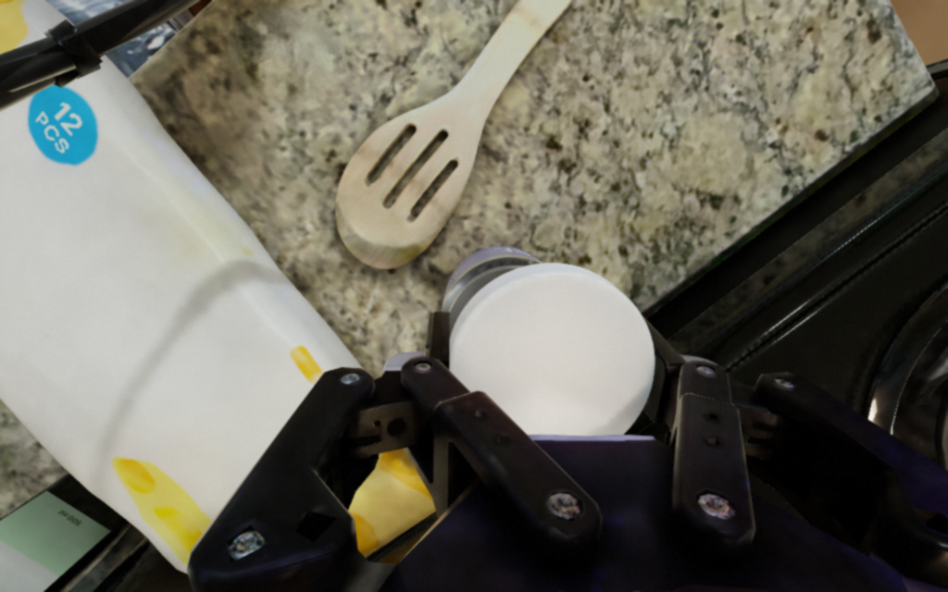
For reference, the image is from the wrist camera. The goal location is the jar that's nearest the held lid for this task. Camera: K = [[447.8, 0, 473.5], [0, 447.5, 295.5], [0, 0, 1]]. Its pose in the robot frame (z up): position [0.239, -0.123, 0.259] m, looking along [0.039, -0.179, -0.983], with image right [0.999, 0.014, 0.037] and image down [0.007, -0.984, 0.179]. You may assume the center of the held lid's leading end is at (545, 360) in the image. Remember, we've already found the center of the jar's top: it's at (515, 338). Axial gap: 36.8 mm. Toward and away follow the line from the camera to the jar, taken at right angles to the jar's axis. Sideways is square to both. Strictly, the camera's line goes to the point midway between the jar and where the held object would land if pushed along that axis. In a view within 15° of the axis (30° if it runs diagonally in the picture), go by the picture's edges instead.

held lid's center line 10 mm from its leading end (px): (552, 373)
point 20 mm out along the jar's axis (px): (522, 353)
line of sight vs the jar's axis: 17°
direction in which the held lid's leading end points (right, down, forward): [-0.06, -0.26, 0.96]
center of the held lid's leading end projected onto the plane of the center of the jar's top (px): (528, 332)

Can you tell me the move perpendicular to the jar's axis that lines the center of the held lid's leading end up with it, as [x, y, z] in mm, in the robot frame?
[-5.2, -2.9, 0.0]

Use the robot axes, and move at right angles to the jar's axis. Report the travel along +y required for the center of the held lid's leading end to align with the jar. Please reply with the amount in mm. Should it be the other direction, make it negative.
-3

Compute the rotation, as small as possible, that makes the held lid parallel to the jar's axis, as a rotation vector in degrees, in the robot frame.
[-5, -1, 0]

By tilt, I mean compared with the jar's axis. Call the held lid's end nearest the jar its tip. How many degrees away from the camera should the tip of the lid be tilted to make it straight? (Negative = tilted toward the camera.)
5°

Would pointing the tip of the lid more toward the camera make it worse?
Yes

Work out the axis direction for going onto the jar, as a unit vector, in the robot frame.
[0.00, 0.00, -1.00]

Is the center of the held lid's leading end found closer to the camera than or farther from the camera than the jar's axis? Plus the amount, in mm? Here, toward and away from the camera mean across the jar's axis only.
0 mm

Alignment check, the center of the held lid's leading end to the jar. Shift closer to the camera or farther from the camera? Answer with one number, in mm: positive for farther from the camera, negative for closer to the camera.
0
